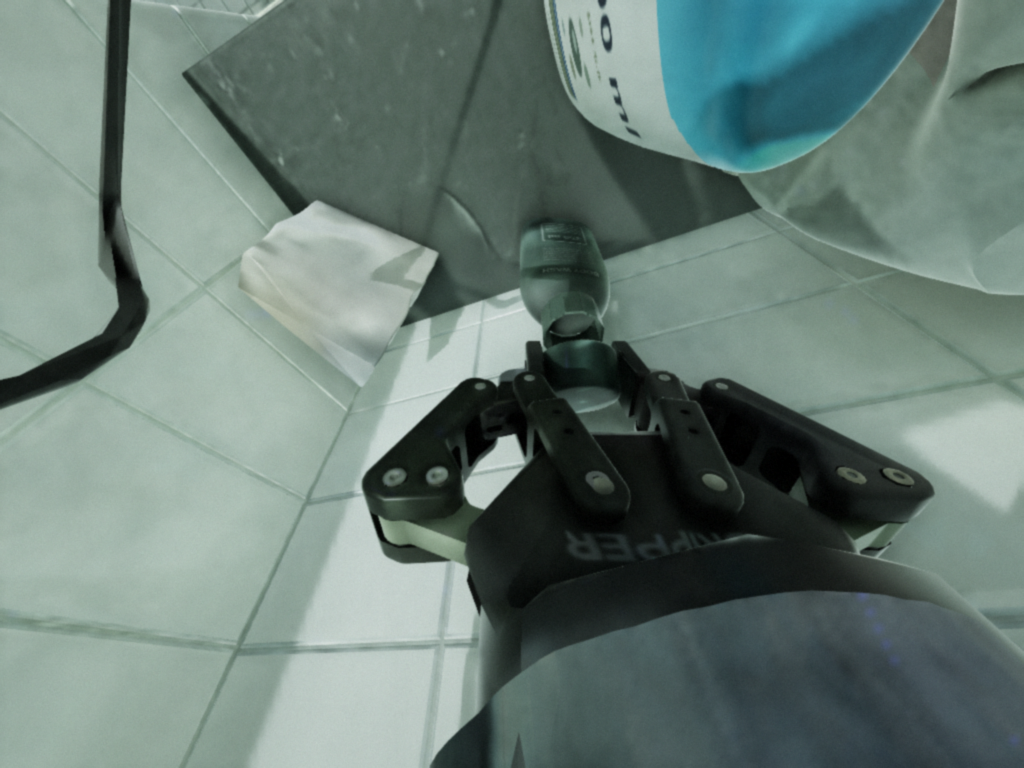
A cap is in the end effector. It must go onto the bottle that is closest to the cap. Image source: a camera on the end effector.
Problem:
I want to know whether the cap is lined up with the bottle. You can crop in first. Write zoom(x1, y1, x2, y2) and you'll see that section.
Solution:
zoom(490, 280, 630, 420)
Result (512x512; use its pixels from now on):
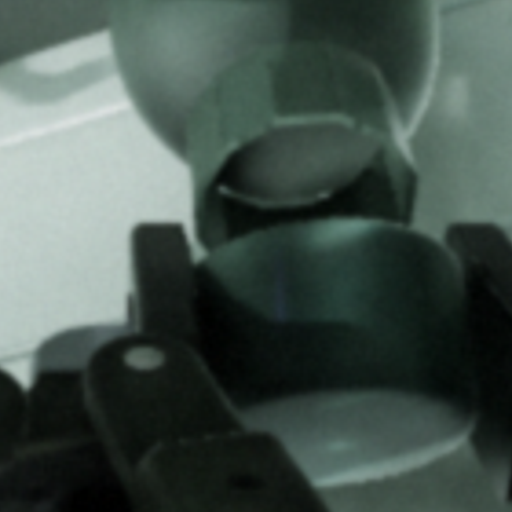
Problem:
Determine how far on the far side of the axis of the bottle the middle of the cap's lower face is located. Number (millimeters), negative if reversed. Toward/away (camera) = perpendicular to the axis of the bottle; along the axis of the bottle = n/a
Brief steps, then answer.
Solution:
Leading end at (315, 282), bottle at (303, 208)
Gap along the axis ≈ 18.6 mm
Pushed straight on, it lands at (299, 199)
Its miss has a component of 9.6 px towards the camera
Scale that way ≈ 5.37 px/mm
Offset = 9.6 / 5.37 = 1.8 mm
Answer: -1.8
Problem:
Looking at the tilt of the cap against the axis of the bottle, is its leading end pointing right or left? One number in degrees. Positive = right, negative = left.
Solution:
4
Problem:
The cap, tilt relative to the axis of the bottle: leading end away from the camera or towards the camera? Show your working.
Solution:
If it were straight, the cap would be seen about 42° from end-on
It's seen about 61° from end-on
Its rear end leans 61 - 42 = 19° away from the camera, so its leading end points towards the camera
Answer: Towards
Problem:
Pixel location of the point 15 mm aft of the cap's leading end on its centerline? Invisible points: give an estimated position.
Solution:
(326, 382)
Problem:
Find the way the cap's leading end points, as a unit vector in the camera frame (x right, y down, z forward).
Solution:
[0.00, -0.90, 0.43]
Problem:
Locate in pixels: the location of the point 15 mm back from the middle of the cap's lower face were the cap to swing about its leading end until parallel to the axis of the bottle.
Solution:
(331, 360)
